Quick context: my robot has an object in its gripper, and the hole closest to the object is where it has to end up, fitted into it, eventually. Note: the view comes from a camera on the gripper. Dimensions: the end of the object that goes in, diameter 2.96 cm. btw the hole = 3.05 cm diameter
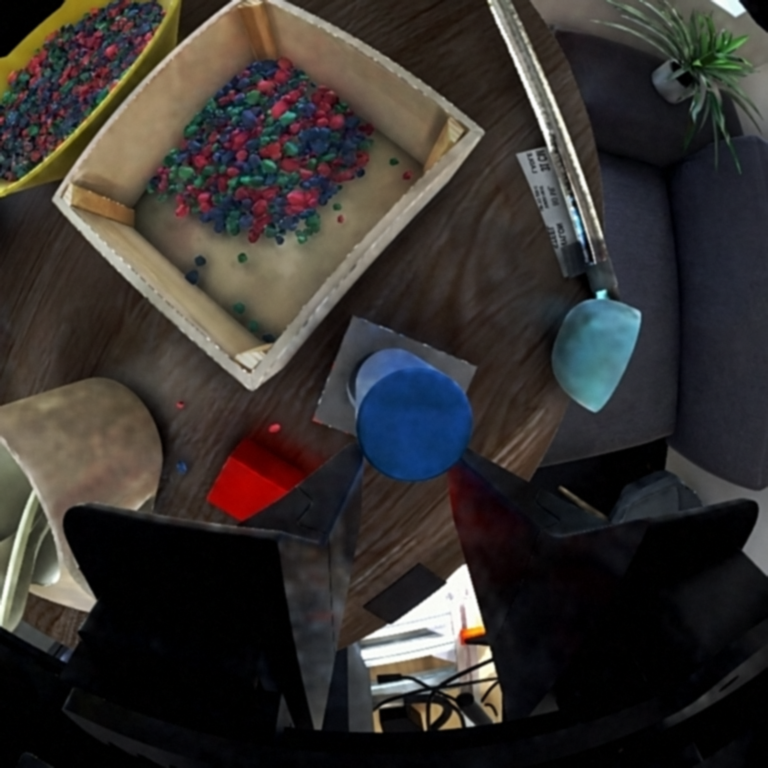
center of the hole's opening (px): (383, 386)
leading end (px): (392, 385)
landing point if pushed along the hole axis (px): (390, 381)
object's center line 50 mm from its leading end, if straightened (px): (411, 418)
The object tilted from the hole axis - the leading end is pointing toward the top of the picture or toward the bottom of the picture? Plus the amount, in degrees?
down, 0.6°
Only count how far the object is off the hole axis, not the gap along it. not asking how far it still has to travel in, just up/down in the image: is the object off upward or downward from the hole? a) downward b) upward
b
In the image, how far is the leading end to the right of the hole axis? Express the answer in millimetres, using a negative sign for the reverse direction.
3.0
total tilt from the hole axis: 0.7°
